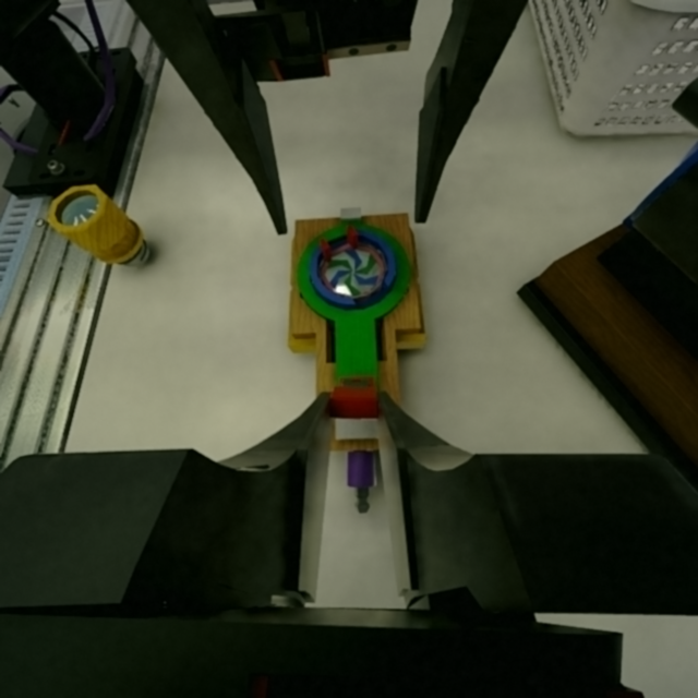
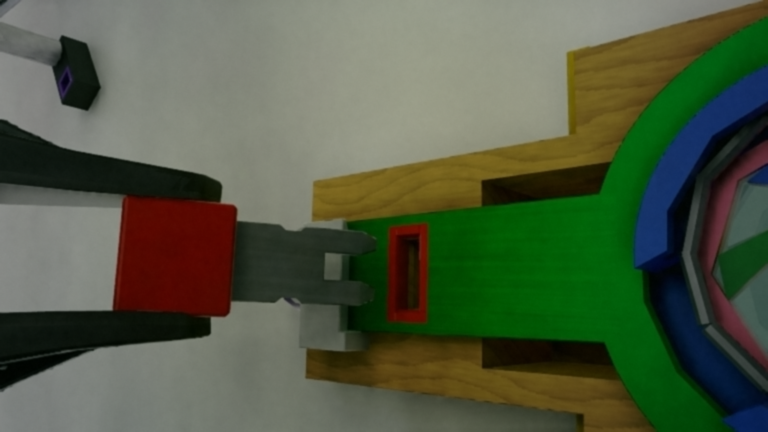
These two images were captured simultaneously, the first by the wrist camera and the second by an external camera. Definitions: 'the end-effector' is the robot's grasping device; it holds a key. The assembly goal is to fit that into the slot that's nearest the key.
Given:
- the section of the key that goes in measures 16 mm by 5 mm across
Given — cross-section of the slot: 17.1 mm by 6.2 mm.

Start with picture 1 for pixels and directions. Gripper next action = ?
Tilt the key's tail end 25 degrees up in the image, pivoting on its leading end. Turn it 3 degrees counterclockwise, as seen from its tail end. Then push it straight in.

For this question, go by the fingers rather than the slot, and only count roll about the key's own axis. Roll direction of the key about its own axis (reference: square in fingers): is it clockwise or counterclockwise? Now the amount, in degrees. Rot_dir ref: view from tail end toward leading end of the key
2 degrees clockwise
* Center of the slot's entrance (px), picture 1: (357, 385)
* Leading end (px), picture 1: (356, 381)
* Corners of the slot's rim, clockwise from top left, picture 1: (343, 381), (370, 380), (370, 390), (343, 391)
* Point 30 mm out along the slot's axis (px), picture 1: (355, 375)
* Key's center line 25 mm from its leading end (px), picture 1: (355, 392)
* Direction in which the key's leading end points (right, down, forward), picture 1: [0.05, -0.13, 0.99]
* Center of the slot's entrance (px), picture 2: (407, 273)
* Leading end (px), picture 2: (374, 269)
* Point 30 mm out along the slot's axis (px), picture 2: (312, 263)
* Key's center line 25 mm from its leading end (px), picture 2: (261, 262)
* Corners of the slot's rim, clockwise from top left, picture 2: (397, 237), (418, 235), (417, 310), (396, 310)
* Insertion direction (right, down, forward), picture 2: [0.66, 0.13, 0.74]
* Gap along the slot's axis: 12 mm
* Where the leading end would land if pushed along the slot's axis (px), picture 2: (408, 272)
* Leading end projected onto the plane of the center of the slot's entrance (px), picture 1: (357, 385)
